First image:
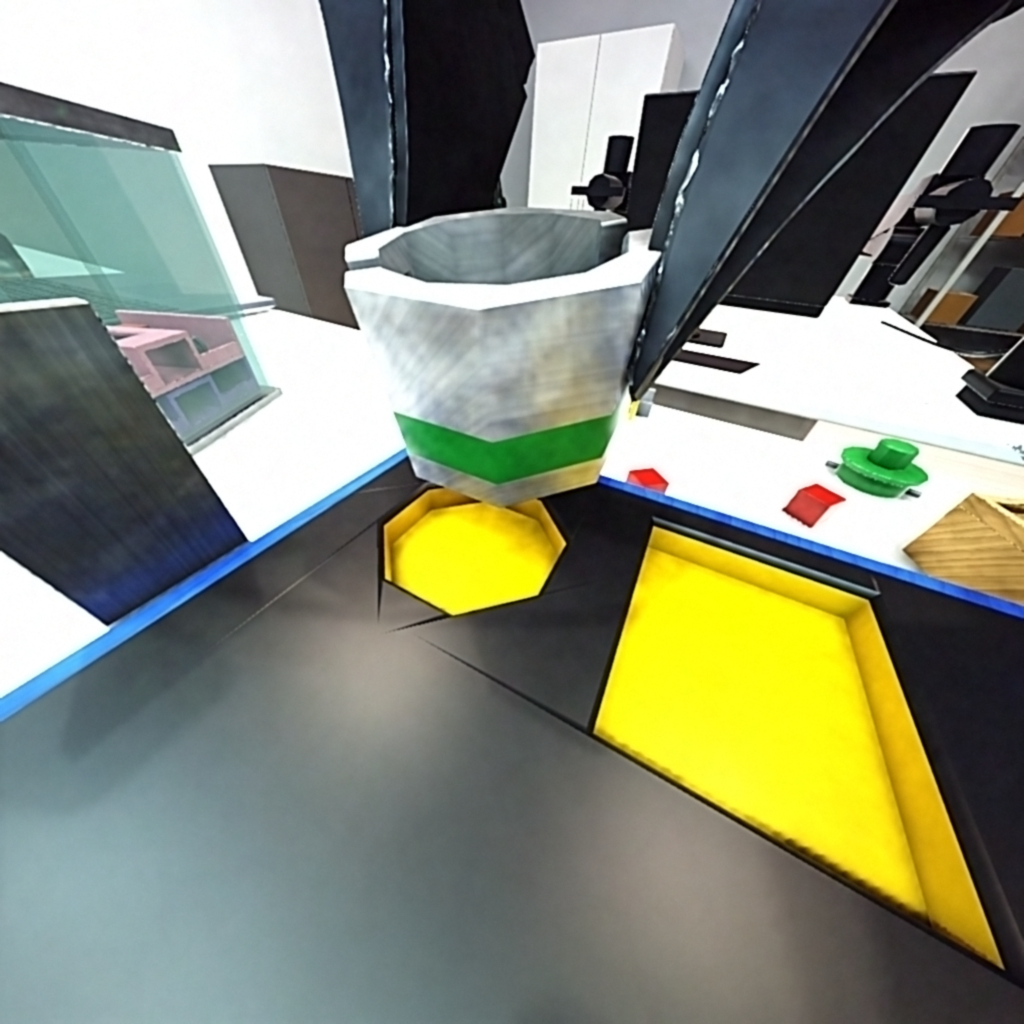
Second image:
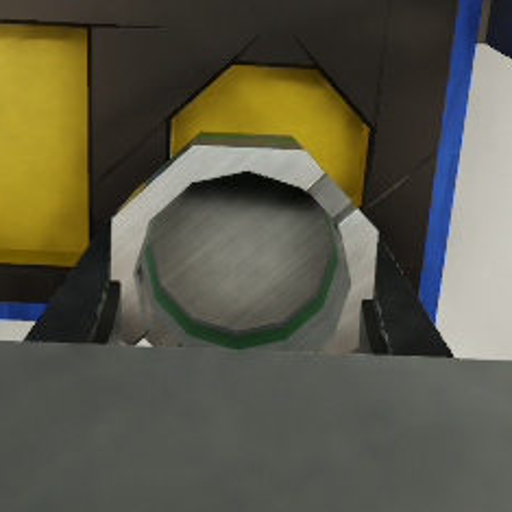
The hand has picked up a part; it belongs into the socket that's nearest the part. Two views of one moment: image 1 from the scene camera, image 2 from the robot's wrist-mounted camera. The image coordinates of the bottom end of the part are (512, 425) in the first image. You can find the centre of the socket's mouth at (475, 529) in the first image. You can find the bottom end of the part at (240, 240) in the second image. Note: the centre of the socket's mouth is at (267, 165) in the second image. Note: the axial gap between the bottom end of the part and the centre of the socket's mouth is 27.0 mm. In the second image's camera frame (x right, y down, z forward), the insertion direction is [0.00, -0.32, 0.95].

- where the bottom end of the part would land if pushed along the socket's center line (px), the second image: (240, 192)

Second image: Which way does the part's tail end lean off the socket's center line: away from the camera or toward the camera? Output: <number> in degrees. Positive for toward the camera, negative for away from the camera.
11.7

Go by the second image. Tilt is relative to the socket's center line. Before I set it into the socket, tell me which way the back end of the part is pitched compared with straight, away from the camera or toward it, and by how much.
Toward the camera by 11.7°

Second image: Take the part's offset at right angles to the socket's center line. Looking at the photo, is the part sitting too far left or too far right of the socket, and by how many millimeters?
Too far left, 6.1 mm
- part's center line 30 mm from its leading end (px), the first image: (502, 240)
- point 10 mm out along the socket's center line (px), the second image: (268, 180)

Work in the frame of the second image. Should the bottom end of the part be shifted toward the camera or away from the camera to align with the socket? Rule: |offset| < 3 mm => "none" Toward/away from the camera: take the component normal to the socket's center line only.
toward

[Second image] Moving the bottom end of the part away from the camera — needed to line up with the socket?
no

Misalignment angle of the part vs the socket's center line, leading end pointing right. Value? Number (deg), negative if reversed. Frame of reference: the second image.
-1.0
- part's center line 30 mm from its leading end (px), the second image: (242, 278)
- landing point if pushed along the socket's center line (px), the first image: (506, 521)

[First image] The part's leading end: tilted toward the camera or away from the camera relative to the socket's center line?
away

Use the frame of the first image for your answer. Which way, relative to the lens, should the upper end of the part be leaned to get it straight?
Away from the lens
